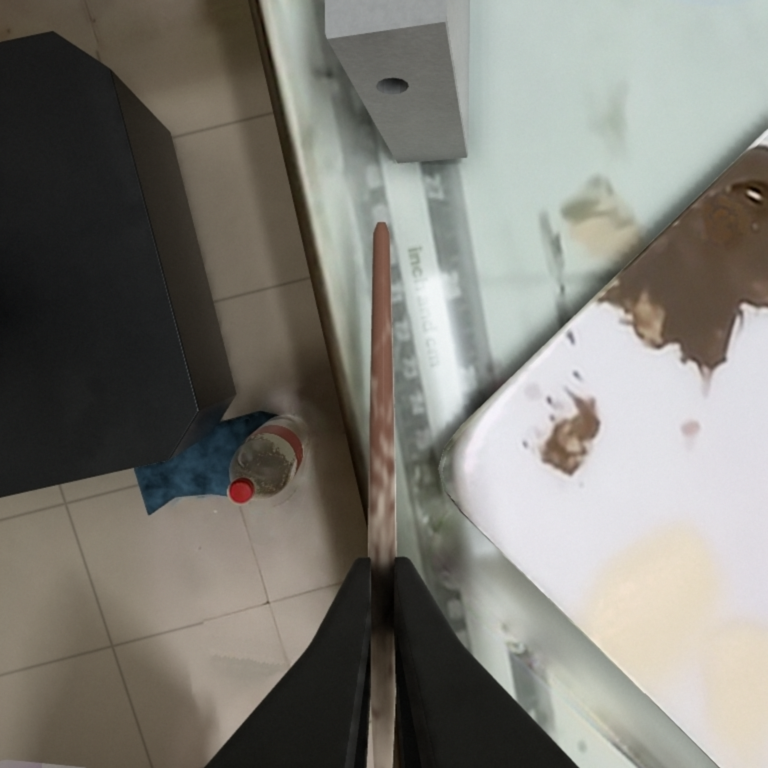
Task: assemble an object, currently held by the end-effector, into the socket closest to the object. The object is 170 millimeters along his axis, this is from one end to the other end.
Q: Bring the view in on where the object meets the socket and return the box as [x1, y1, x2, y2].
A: [90, 0, 530, 440]
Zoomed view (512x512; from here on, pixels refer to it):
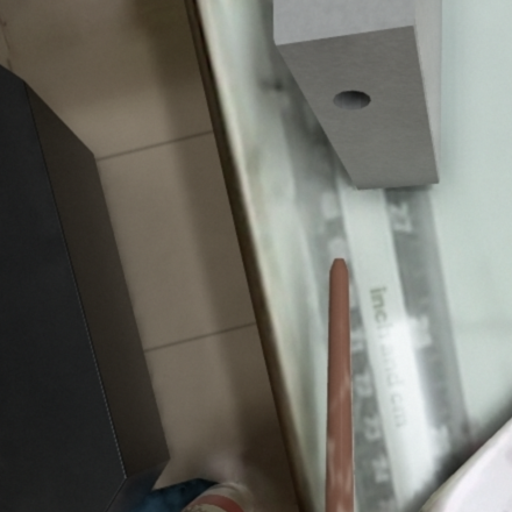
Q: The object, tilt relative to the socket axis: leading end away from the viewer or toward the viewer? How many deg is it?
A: toward, 5°
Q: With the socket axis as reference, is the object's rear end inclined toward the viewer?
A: no
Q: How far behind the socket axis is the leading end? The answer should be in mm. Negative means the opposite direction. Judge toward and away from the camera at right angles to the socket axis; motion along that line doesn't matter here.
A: 2
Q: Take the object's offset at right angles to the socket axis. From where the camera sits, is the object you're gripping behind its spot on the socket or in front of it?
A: Behind
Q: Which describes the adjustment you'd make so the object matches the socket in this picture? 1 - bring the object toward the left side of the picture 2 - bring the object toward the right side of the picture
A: 2
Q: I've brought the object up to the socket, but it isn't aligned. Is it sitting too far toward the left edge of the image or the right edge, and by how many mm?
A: The left edge, 2 mm
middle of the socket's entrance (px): (351, 100)
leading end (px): (339, 258)
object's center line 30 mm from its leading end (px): (339, 442)
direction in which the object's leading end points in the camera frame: [0.00, -0.98, -0.18]
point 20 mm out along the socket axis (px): (352, 234)
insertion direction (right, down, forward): [0.00, -1.00, -0.09]
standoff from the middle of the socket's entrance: 23 mm
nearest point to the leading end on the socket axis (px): (352, 256)
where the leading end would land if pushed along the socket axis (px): (338, 105)
